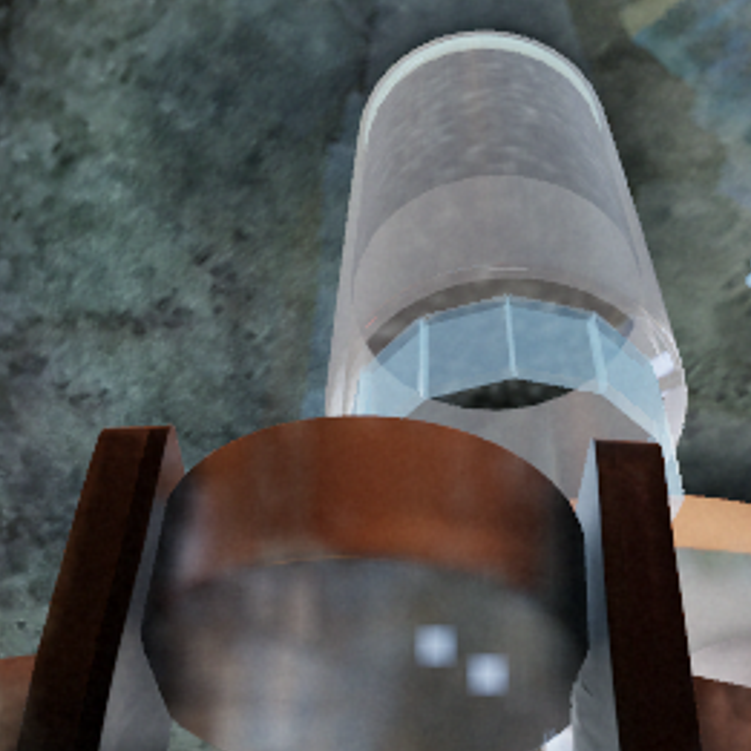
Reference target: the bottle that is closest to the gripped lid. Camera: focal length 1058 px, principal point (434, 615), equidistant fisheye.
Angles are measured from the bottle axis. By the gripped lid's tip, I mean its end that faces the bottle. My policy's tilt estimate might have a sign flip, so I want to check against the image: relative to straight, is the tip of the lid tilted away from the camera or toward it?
The tip is tilted toward the camera.

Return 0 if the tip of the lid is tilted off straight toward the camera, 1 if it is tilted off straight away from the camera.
0

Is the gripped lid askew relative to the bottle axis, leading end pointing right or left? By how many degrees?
right, 1°

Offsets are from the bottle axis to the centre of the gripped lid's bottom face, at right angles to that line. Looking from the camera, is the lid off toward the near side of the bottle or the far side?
Near side

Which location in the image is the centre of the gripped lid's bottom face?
(371, 557)

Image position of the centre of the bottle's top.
(513, 503)

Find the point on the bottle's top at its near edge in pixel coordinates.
(520, 367)

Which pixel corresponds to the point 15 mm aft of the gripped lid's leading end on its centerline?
(363, 688)

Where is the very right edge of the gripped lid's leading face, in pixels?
(584, 558)

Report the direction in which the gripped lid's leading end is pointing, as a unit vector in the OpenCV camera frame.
[0.02, -0.84, 0.54]

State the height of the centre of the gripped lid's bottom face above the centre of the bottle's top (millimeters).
9 mm

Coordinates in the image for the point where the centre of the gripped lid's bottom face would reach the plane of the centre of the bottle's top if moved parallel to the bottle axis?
(374, 494)

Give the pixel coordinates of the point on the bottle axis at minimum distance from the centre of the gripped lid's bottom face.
(518, 566)

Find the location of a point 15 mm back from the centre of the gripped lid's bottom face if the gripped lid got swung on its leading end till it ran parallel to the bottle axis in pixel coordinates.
(365, 679)

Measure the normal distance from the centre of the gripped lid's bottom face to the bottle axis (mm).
15 mm
